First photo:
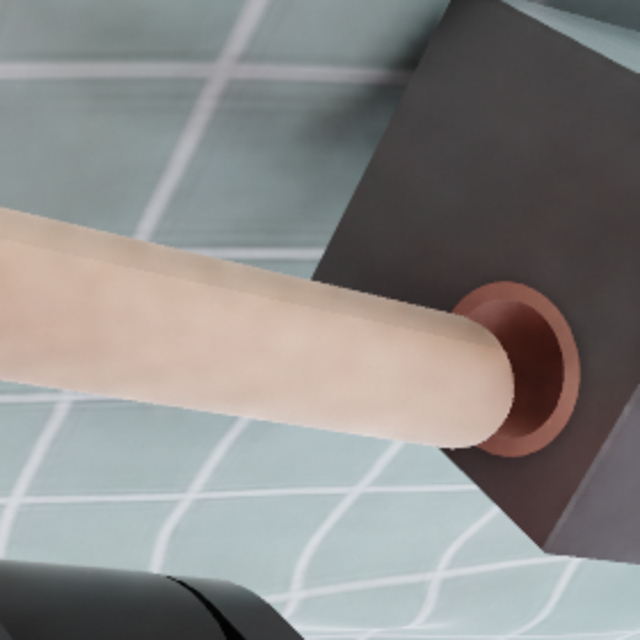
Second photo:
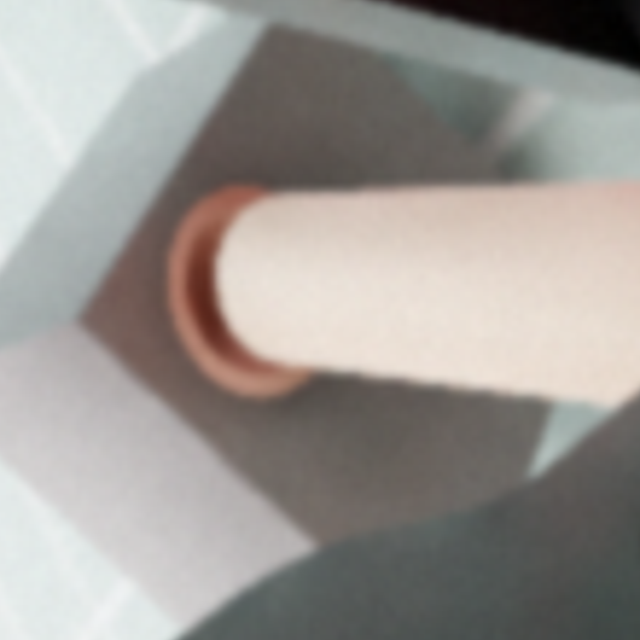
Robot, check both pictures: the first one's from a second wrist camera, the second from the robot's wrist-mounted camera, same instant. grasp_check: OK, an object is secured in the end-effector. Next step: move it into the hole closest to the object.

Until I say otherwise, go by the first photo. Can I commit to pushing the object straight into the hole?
No. Tilt the object's tail end 12 degrees to the far side, pivoting on its leading end. Move the object 2.6 mm toward the top of the picture and 0.7 mm to the far side. Then slide it straight in.
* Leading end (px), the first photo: [462, 383]
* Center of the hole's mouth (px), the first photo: [504, 367]
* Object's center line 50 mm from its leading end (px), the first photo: [184, 328]
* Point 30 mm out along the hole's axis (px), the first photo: [311, 334]
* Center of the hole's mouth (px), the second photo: [254, 288]
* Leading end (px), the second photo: [269, 276]
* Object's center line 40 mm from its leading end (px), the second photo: [532, 286]
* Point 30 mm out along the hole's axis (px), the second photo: [426, 225]
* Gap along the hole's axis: 7.3 mm
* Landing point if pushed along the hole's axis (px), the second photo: [232, 290]
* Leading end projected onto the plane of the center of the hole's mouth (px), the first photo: [507, 390]
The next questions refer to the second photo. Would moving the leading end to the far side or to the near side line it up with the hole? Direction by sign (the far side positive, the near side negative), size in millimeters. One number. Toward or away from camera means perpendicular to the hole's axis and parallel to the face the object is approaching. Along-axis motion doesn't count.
+2.7
